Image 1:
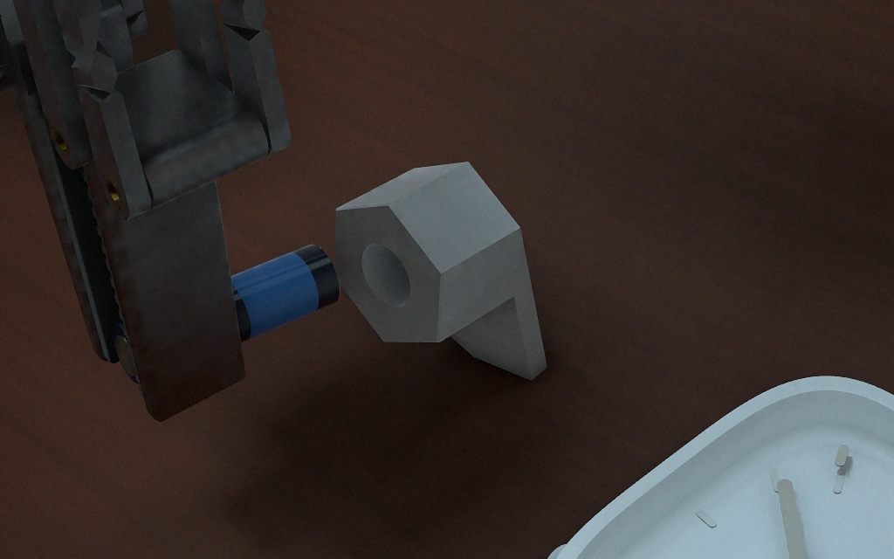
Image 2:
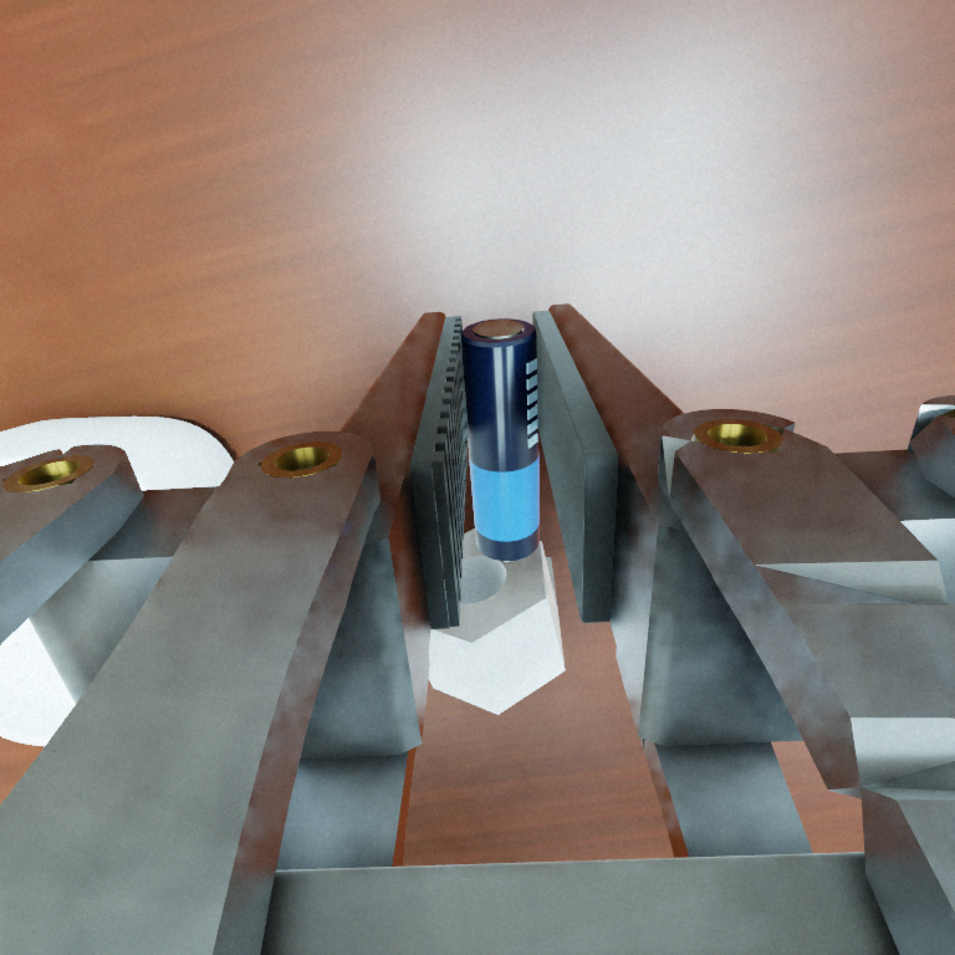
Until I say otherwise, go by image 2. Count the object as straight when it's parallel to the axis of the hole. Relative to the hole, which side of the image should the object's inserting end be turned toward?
Right
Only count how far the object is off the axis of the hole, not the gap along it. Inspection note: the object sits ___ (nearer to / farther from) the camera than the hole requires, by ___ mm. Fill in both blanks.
Nearer to, 2 mm
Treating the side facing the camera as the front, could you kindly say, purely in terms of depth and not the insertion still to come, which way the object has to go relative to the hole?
Toward the back
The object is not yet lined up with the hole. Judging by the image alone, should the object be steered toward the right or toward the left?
Toward the left
